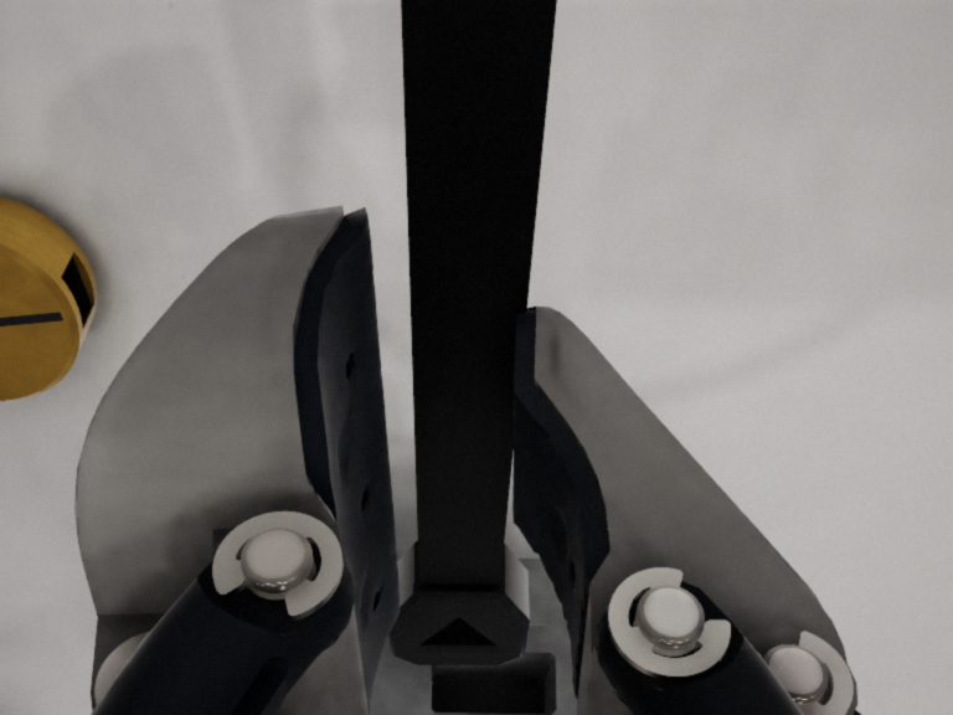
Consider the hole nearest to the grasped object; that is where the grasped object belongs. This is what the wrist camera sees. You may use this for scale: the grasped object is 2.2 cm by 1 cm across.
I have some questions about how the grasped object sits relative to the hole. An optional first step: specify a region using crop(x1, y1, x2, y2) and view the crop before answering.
crop(160, 315, 560, 715)
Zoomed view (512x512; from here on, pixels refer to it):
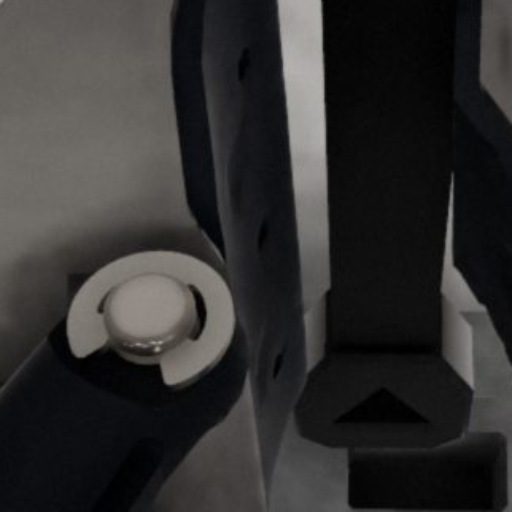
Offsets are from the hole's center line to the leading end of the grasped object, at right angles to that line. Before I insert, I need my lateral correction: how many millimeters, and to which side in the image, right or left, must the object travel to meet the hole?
7 mm, right
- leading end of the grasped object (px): (381, 413)
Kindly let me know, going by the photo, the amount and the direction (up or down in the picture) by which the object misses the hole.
Up, 3 mm
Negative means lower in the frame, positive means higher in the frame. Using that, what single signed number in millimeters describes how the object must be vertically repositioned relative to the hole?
-3 mm
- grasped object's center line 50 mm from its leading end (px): (387, 220)
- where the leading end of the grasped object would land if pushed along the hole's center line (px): (378, 446)
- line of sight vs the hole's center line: 10°
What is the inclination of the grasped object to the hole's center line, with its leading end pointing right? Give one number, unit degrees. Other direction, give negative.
0
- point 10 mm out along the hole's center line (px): (430, 457)
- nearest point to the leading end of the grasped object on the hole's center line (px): (435, 439)
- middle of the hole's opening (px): (427, 470)
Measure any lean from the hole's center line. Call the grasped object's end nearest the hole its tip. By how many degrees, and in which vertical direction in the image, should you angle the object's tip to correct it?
11° up
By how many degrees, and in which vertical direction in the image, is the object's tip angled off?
11° down
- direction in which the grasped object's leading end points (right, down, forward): [-0.03, 0.60, 0.80]
